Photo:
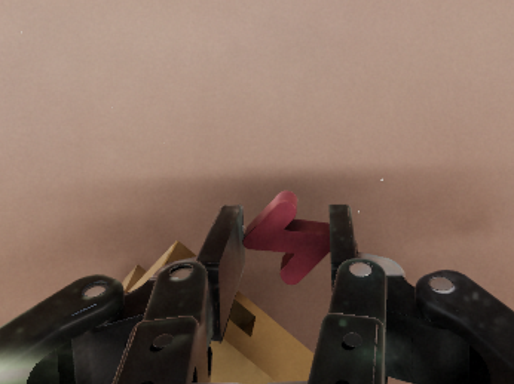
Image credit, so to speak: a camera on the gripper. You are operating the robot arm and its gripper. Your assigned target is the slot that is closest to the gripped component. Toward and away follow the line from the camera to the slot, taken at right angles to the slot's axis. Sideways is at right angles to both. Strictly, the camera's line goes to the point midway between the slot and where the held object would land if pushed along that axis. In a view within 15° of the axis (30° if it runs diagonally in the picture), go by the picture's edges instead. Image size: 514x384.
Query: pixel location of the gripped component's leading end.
(266, 259)
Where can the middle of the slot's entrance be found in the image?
(224, 302)
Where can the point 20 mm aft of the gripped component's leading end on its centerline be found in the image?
(306, 219)
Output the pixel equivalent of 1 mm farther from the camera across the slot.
2.0
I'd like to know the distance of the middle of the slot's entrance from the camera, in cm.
17.5 cm
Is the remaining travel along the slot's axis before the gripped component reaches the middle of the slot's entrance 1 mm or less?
no
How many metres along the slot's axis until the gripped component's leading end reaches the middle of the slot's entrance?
0.0156 m
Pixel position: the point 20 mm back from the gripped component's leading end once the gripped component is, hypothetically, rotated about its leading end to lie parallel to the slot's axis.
(306, 219)
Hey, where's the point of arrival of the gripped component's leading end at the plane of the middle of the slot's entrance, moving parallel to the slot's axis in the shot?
(236, 289)
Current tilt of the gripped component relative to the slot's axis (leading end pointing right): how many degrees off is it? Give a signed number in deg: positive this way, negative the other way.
1
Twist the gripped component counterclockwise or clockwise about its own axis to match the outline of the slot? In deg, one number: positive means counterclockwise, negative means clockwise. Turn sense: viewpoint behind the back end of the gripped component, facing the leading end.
-1
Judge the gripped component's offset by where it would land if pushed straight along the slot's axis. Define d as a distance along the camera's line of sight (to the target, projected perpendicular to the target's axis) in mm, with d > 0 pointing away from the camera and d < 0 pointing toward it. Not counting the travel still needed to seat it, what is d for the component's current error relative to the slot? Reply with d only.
9.5
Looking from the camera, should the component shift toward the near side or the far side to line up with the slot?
Near side
